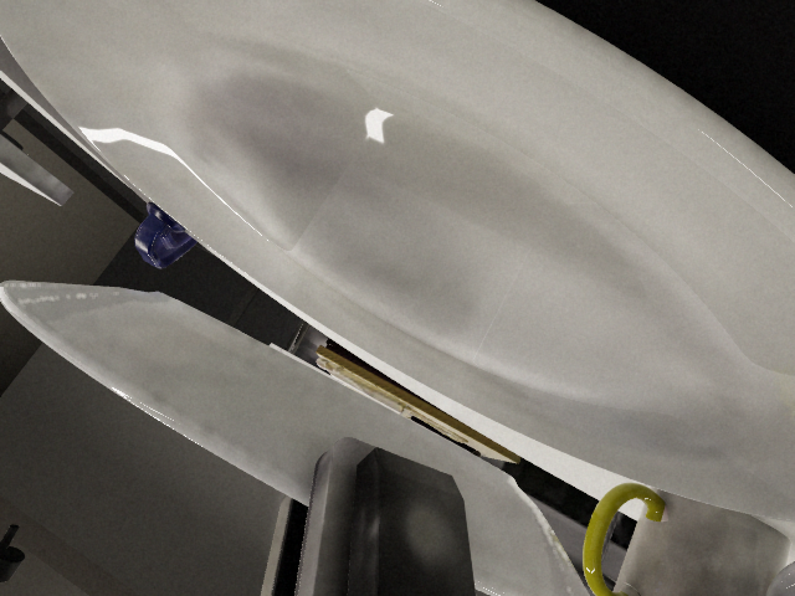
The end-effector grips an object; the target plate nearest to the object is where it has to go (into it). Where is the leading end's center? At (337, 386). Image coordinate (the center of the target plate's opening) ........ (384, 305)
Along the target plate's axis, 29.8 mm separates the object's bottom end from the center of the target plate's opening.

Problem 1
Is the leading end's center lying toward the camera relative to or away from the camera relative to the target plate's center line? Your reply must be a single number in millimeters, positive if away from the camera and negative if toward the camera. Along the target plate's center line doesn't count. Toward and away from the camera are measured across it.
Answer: +17.0
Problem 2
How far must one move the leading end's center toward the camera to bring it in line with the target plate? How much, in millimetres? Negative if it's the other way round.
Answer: +17.0
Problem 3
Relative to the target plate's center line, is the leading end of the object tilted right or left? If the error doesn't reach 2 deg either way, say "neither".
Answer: neither
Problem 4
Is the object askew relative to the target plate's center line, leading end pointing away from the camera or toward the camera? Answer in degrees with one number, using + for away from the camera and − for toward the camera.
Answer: -1
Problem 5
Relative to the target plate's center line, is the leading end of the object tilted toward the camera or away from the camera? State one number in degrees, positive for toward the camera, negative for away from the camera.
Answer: +1
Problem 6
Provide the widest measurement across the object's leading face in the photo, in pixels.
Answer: 412 px
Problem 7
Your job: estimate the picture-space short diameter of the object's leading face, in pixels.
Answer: 8 px
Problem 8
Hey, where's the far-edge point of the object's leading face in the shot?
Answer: (336, 388)
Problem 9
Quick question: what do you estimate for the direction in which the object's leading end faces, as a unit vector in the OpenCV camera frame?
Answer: [0.45, -0.86, 0.24]
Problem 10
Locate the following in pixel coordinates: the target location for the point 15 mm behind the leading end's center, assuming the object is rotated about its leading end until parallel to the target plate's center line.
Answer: (315, 425)
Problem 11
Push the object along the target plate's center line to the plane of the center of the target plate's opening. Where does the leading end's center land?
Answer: (378, 314)
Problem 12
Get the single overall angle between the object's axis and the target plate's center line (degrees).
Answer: 2 deg
